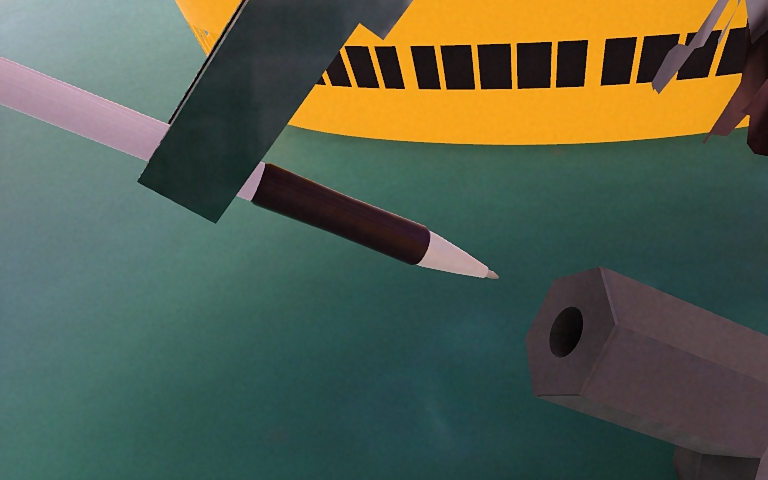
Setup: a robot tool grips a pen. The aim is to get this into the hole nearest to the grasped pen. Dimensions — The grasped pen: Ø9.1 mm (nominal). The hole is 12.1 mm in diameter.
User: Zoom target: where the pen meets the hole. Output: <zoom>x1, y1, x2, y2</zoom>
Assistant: <zoom>380, 160, 700, 480</zoom>
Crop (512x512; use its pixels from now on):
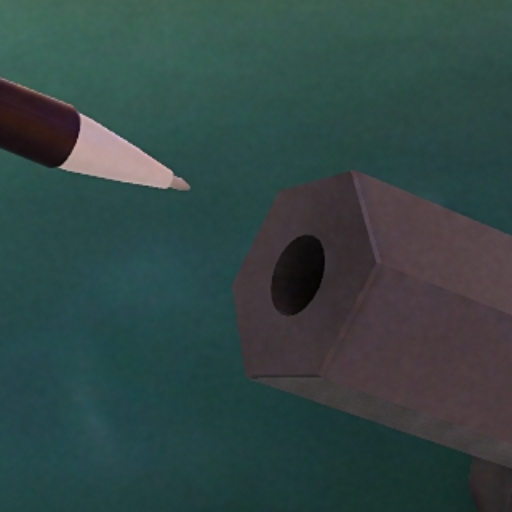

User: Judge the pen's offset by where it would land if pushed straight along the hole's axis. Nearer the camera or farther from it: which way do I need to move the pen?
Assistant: Nearer the camera.

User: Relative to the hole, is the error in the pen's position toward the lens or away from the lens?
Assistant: Away from the lens

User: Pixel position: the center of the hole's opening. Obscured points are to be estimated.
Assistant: (297, 274)

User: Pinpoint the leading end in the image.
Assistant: (188, 188)

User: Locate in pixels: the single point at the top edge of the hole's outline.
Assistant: (312, 234)

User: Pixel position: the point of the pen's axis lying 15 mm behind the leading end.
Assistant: (97, 151)

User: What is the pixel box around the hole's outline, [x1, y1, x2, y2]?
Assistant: [271, 234, 324, 315]

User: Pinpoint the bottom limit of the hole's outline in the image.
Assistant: (281, 314)

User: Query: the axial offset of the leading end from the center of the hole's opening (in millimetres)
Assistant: 18

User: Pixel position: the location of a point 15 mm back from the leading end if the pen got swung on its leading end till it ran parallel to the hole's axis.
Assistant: (97, 151)

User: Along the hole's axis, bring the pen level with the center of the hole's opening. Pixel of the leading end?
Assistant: (294, 229)

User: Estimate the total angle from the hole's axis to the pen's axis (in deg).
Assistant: 1
